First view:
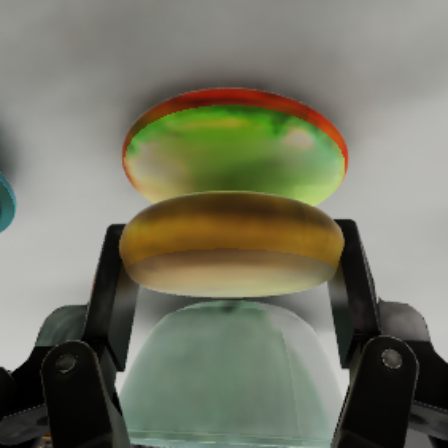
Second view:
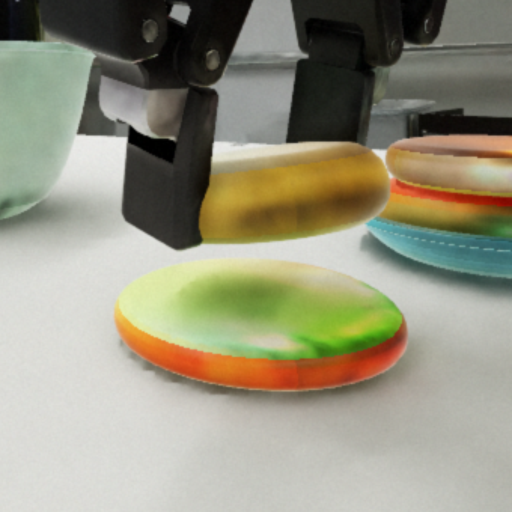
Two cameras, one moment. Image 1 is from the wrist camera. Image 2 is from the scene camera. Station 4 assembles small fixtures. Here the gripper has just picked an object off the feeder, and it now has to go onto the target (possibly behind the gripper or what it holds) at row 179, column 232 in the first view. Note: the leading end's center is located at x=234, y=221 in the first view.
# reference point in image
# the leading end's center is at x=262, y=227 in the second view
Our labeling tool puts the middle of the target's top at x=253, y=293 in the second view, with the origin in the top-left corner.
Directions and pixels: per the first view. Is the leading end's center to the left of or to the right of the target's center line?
Right

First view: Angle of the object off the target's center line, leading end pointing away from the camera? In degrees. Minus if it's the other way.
-8

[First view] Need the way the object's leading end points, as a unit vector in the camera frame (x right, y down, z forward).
[0.01, -0.93, 0.36]

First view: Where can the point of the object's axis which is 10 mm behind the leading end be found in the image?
x=233, y=253

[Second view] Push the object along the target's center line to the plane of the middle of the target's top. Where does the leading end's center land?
x=265, y=299

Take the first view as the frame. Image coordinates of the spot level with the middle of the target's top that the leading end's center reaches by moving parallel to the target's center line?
x=235, y=171

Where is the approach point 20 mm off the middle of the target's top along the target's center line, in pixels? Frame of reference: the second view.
x=250, y=216

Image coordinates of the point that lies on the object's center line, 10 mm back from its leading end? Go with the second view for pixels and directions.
x=255, y=188

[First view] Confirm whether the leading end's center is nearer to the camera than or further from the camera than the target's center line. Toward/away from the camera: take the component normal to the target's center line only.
Nearer

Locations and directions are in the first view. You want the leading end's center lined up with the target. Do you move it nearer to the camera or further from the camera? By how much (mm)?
Further, 5.0 mm

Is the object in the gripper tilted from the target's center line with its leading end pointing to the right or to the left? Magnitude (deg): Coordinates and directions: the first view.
Left, 1 deg

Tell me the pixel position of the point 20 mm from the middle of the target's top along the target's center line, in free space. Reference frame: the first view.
x=230, y=233

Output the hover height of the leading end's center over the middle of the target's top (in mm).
18.3 mm
